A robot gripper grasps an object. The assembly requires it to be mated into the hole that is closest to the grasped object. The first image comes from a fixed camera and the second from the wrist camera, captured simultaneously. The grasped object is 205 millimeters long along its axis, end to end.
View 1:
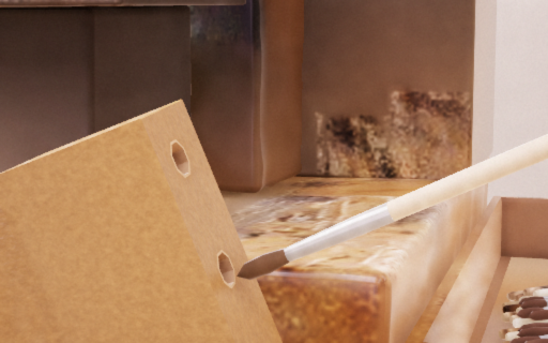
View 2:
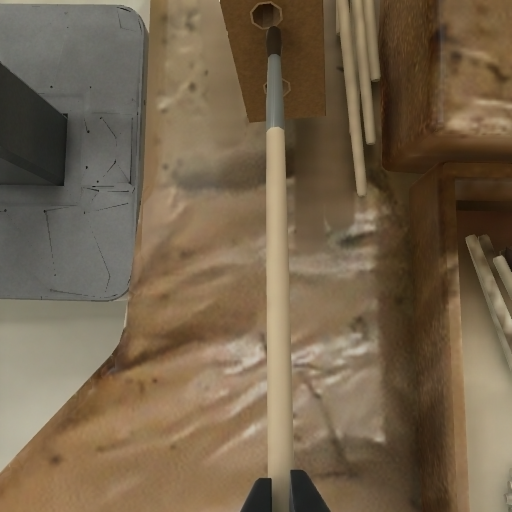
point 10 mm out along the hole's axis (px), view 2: (266, 35)
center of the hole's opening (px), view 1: (226, 269)
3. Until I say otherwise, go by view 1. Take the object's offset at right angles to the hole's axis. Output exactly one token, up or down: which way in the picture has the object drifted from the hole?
down
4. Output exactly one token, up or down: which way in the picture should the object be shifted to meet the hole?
up
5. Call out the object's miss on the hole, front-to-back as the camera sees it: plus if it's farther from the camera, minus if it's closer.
+3.1 mm
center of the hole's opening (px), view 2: (266, 15)
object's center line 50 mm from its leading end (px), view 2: (275, 126)
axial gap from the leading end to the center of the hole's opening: 1.2 mm
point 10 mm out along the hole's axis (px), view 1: (255, 259)
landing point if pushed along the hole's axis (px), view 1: (233, 277)
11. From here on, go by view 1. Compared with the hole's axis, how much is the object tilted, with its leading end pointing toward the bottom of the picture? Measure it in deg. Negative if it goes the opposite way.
4
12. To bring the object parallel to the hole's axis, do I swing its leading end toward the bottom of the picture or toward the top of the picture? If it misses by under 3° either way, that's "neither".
up
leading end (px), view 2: (273, 25)
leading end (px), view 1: (236, 276)
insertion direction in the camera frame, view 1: [-0.90, 0.32, 0.30]
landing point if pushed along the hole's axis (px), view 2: (273, 23)
